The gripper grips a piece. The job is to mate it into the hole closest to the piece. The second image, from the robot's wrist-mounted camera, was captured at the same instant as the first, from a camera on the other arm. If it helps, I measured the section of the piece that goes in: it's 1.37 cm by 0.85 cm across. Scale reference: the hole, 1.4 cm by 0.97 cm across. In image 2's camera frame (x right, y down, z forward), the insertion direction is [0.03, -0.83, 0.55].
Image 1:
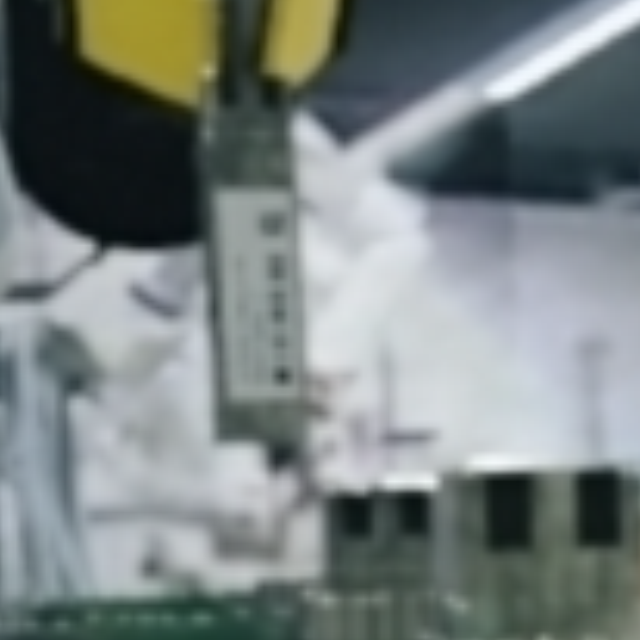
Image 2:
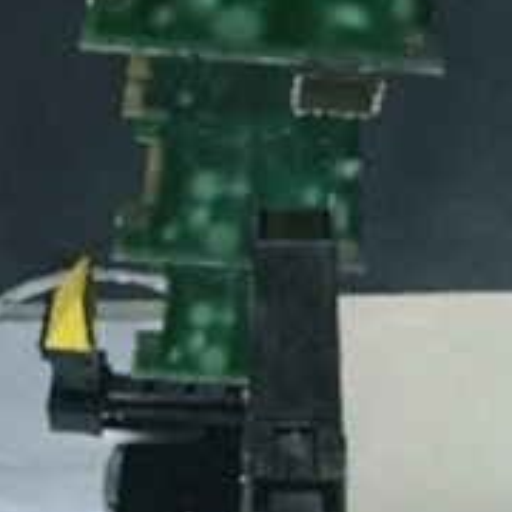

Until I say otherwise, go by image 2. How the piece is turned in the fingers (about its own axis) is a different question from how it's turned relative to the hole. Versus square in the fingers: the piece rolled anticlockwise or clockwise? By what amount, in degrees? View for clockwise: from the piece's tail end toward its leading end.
Anticlockwise, 3°
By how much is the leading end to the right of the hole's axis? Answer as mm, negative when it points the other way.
-7
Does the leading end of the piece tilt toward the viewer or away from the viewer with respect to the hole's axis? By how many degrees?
Away, 4°
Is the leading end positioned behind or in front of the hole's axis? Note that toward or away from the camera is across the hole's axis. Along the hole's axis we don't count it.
Behind
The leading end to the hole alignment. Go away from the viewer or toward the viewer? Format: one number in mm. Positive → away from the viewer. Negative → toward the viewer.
-5
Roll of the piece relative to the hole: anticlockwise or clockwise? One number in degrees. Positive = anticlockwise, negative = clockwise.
7
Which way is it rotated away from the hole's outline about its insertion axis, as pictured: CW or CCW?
CCW
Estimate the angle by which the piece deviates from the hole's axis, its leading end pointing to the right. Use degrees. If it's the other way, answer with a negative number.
0
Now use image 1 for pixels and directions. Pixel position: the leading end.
(261, 446)
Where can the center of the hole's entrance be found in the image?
(306, 576)
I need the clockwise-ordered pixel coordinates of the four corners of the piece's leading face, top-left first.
(210, 450), (220, 443), (312, 442), (299, 448)
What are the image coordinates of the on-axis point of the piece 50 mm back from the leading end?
(244, 123)
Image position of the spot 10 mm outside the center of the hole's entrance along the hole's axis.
(304, 511)
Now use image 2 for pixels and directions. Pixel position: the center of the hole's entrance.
(337, 95)
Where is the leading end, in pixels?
(295, 205)
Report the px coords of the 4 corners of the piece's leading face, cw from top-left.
(254, 191), (336, 190), (335, 220), (256, 220)
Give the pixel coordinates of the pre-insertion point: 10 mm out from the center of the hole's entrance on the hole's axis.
(338, 140)
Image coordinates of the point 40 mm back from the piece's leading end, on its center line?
(295, 433)
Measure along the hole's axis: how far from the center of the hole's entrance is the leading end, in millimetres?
20 mm
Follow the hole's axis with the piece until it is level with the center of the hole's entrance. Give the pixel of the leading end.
(296, 114)
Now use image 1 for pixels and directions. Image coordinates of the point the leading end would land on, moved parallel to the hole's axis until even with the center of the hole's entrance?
(266, 579)
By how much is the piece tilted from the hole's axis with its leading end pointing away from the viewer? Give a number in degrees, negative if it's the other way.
-4
